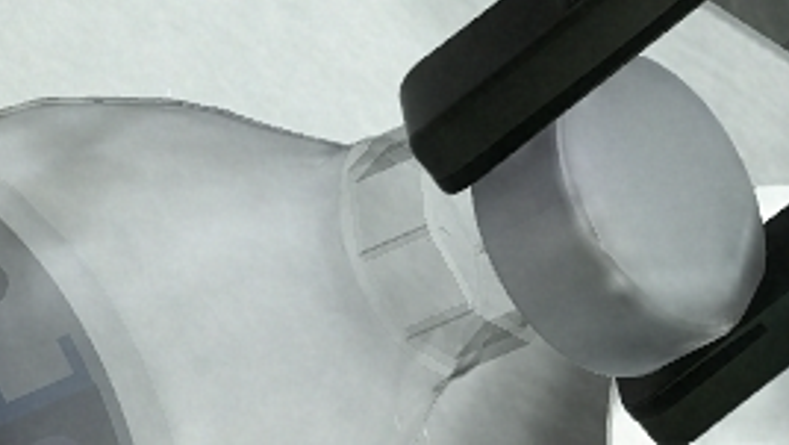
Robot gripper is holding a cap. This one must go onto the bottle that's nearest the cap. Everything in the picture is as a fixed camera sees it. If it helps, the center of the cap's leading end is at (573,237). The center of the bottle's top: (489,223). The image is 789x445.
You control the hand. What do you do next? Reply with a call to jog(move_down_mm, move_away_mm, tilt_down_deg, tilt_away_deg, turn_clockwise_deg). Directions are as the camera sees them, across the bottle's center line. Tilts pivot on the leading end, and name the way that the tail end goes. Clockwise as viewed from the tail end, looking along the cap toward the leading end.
jog(-4.4, -0.4, 4, 8, 0)
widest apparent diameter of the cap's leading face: 311 px
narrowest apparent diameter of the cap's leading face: 178 px
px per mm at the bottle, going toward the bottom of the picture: 10.5
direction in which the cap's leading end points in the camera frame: [-0.72, 0.41, 0.56]
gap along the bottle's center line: 7.5 mm
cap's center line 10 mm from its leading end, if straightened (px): (660,200)
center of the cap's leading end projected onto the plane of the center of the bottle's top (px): (509,265)
